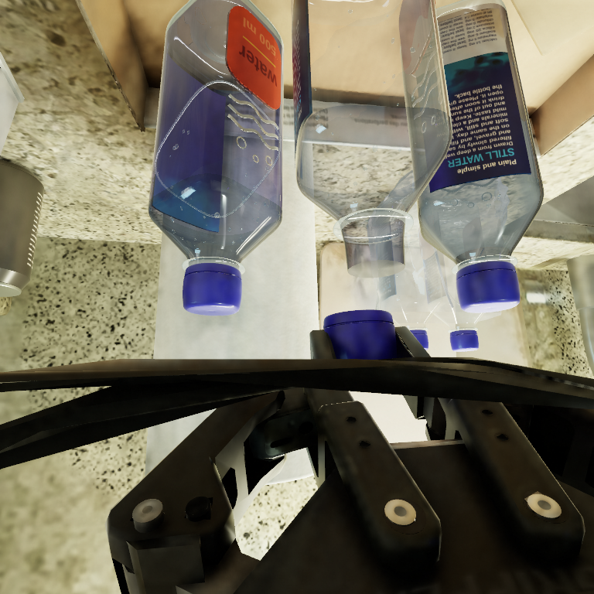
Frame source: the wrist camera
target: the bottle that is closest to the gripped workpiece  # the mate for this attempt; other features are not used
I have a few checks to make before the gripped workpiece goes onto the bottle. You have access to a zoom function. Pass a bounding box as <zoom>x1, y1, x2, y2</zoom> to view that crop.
<zoom>290, 230, 430, 370</zoom>
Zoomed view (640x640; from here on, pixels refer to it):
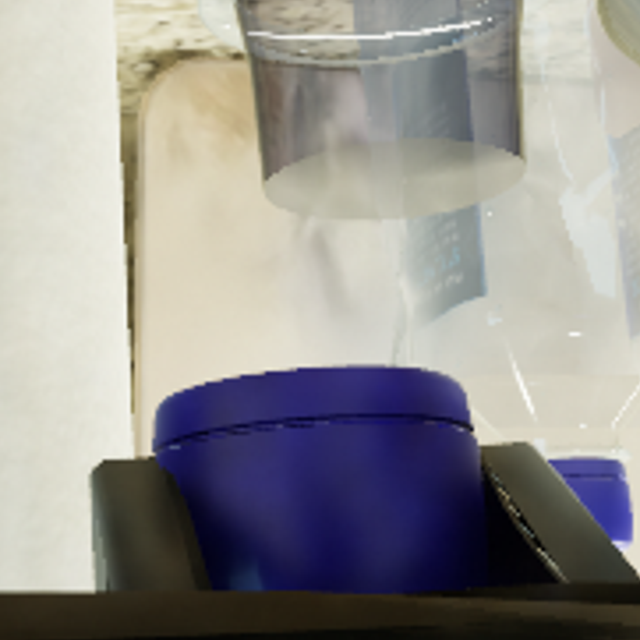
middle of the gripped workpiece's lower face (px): x=307, y=396
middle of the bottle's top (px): x=392, y=183
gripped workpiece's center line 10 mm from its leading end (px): x=316, y=501
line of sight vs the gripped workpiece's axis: 80 degrees
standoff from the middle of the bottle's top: 16.5 mm
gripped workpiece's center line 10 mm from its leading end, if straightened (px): x=313, y=501
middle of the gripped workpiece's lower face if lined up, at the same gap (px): x=406, y=363
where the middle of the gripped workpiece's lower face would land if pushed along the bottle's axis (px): x=296, y=229
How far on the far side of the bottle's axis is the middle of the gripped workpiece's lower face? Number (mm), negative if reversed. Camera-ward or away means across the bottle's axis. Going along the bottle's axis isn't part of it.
12.1
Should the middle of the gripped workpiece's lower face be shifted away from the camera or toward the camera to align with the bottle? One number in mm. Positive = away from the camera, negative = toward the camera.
-12.1
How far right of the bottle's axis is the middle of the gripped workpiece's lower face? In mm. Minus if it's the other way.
-9.1
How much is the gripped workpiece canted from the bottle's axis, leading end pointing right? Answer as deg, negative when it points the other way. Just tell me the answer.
-1
